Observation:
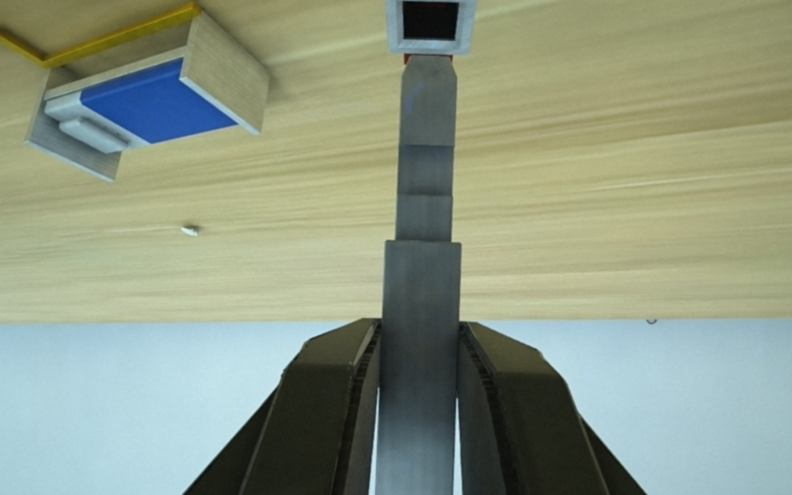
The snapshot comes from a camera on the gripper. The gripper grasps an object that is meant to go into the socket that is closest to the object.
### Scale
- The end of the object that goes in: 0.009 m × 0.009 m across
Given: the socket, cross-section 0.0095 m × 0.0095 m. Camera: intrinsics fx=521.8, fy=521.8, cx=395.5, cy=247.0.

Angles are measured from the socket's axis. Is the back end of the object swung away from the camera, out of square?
Yes
